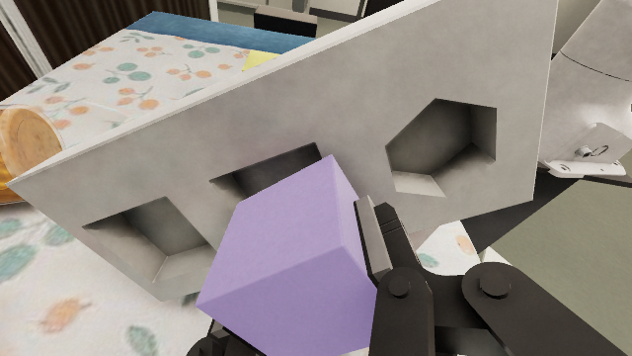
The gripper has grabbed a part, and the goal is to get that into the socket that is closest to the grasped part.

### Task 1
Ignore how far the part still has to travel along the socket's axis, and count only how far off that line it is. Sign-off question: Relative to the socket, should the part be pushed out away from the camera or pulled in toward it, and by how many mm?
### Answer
In toward the camera, 5.3 mm
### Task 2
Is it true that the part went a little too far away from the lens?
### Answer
Yes
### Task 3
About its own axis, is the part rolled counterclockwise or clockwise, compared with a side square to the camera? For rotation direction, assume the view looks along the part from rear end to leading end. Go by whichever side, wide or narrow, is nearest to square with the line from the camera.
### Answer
counterclockwise
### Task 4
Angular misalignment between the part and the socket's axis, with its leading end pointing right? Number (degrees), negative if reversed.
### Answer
1
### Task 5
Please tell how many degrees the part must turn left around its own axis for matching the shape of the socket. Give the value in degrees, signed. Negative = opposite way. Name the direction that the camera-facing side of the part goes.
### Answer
-9
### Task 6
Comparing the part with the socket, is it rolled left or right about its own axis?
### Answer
left
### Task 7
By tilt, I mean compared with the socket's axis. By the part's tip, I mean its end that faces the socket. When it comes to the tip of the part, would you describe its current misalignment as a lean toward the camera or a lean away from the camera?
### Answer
Away
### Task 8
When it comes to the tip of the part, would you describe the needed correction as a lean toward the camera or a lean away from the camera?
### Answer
Toward
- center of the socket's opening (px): [284, 204]
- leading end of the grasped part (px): [310, 217]
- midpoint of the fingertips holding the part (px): [311, 245]
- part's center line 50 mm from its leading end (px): [309, 321]
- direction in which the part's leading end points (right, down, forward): [-0.01, -0.53, 0.85]
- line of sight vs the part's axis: 41°
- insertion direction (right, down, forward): [-0.03, -0.56, 0.83]
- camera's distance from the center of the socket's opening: 12.2 cm
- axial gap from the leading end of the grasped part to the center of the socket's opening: 2.5 mm
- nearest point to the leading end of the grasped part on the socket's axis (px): [284, 207]
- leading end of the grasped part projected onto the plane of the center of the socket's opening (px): [310, 213]
